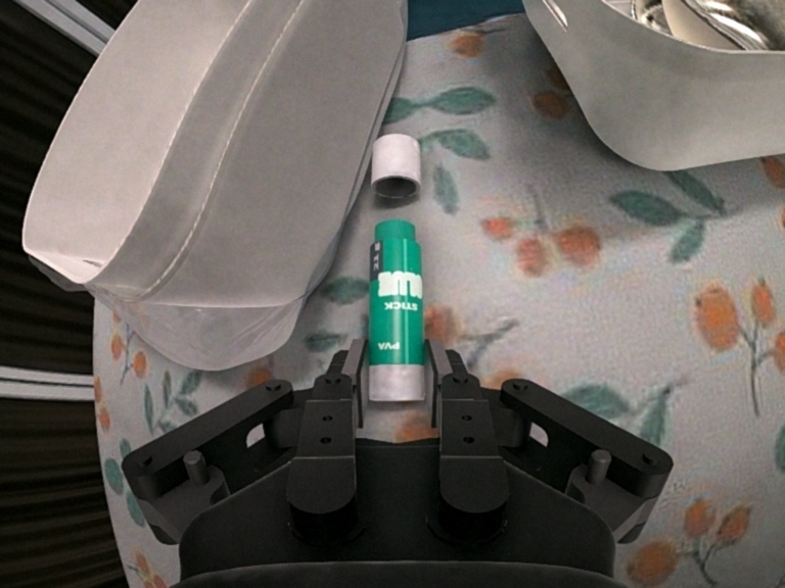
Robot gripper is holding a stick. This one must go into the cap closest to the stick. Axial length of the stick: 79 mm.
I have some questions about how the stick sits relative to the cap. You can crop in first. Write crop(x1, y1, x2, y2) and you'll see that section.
crop(270, 120, 530, 380)
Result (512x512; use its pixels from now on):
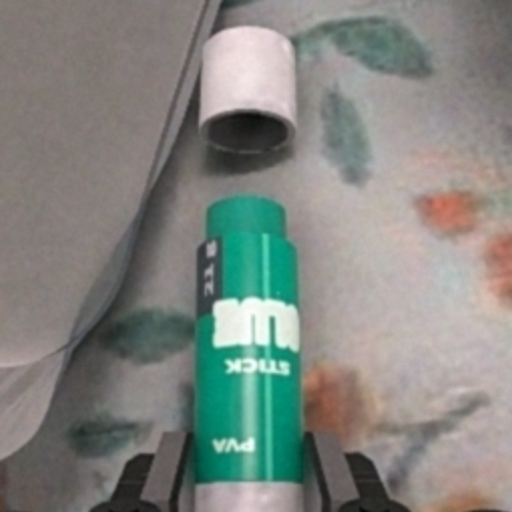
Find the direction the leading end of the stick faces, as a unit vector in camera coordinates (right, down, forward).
[-0.01, -0.96, 0.27]
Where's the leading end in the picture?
(246,213)
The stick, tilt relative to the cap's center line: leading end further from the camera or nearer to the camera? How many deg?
4° further
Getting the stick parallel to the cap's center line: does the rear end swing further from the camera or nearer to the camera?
further
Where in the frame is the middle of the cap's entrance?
(247,132)
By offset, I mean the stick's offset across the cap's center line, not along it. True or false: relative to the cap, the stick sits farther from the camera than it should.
True
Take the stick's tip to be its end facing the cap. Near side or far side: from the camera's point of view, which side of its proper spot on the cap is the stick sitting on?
Far side
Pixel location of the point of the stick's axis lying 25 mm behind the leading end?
(247,311)
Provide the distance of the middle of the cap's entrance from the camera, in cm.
18.3 cm
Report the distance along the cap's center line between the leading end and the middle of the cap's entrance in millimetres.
21 mm
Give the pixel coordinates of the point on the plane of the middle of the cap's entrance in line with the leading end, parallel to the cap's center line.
(247,136)
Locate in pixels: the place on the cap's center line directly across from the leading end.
(246,209)
